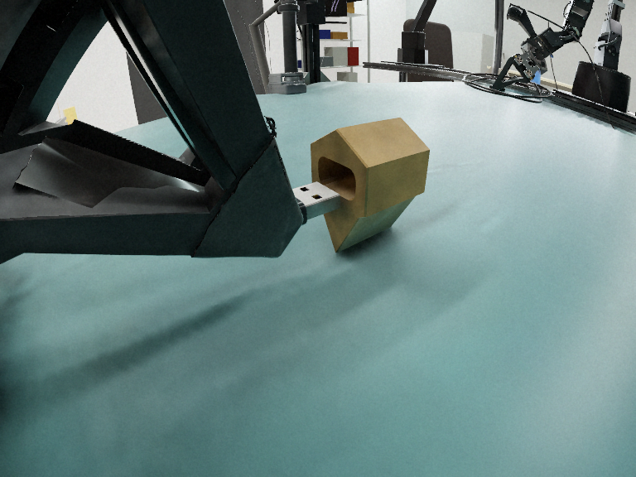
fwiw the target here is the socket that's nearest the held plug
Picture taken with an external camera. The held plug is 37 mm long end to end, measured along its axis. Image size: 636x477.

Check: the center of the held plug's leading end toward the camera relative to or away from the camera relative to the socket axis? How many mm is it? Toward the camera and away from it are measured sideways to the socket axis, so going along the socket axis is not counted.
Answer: Away, 4 mm
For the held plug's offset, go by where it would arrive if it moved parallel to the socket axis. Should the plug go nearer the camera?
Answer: Yes
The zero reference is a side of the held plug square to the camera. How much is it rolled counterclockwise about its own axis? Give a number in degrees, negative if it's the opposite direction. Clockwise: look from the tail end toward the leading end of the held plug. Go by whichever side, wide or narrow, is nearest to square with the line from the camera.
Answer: -32
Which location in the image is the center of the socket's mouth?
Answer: [335, 178]
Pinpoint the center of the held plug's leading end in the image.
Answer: [327, 194]
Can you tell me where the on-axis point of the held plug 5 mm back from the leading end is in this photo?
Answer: [313, 199]
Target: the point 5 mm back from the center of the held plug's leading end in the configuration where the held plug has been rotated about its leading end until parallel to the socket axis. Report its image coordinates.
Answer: [313, 199]
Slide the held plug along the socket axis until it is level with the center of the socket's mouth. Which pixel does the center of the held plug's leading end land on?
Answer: [331, 192]
